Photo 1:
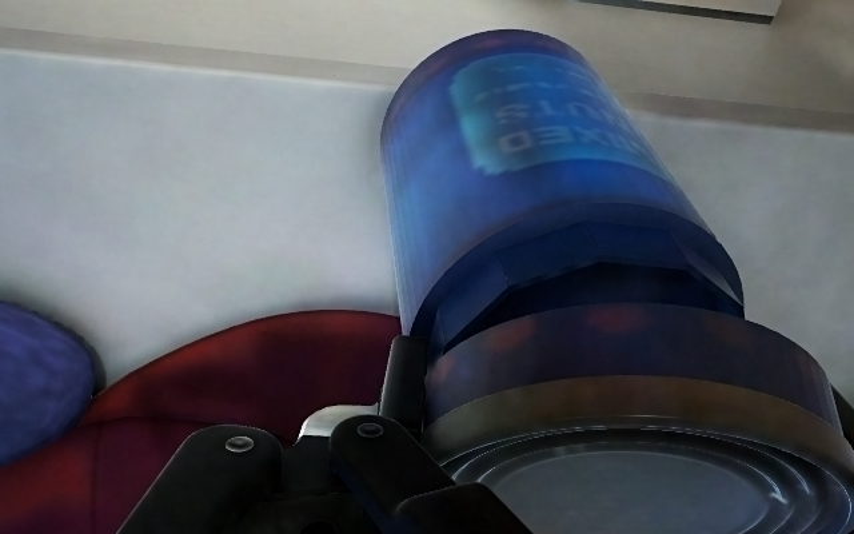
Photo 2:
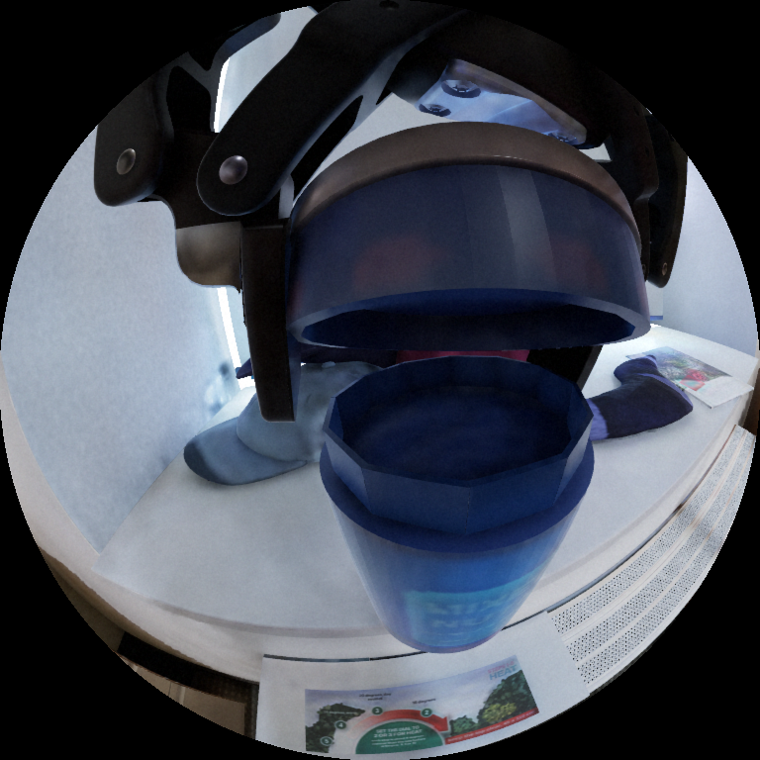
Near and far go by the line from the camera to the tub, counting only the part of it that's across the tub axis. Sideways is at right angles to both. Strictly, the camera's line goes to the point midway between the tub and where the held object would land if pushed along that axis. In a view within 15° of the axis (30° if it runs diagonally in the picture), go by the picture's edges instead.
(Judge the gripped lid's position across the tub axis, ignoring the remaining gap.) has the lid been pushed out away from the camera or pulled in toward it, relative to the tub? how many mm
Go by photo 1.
pulled in toward the camera, 5 mm
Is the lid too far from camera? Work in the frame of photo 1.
No
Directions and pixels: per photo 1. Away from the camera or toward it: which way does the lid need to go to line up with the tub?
away
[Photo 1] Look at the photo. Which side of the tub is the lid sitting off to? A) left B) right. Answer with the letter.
B
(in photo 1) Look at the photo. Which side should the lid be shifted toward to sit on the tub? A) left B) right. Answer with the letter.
A
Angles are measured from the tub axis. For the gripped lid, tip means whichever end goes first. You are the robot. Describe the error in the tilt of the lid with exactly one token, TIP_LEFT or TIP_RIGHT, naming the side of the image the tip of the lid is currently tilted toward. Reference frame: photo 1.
TIP_RIGHT
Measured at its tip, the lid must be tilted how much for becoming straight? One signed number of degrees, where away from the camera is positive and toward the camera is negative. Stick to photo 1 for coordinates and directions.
+10°
